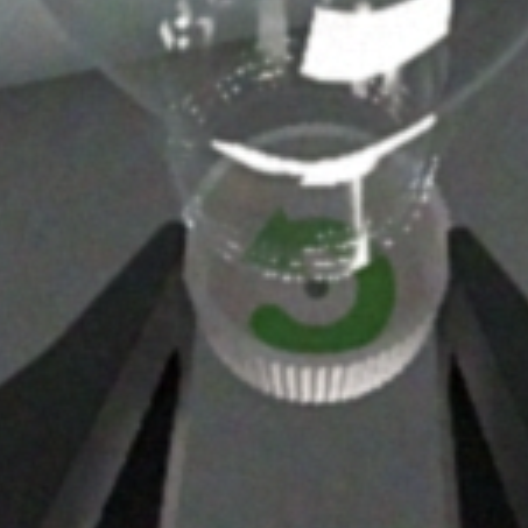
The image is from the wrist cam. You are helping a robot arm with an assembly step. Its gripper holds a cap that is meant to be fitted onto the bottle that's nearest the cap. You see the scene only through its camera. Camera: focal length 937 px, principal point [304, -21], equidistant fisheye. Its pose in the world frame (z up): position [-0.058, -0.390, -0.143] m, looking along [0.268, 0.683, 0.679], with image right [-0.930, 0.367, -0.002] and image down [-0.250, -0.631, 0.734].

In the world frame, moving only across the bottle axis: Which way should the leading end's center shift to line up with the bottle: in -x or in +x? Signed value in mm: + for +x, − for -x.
3.7
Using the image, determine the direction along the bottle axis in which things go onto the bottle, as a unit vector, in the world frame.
[0.00, 0.00, -1.00]
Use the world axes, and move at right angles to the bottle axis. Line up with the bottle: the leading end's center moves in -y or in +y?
+y
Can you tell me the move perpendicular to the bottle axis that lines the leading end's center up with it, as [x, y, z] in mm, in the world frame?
[3.7, 4.4, 0.0]
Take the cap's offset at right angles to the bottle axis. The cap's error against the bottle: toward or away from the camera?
Toward
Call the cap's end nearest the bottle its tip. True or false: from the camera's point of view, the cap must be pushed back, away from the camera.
True
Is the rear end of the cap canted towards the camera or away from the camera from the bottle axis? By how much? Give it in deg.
7° away
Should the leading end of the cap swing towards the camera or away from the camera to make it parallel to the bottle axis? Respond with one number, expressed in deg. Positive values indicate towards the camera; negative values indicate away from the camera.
-7
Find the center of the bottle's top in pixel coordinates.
[300, 176]
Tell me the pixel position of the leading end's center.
[316, 238]
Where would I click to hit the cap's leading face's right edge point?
[454, 237]
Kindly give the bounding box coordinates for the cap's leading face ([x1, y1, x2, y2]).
[179, 123, 454, 369]
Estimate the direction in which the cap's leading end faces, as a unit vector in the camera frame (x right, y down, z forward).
[-0.01, -0.65, -0.76]
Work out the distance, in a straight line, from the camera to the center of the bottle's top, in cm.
10.7 cm
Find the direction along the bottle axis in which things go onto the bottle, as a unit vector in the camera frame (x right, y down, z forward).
[0.00, -0.73, -0.68]
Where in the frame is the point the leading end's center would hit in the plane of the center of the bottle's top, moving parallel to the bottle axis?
[317, 216]
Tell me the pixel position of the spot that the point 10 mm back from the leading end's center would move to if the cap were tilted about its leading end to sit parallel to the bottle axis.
[315, 280]
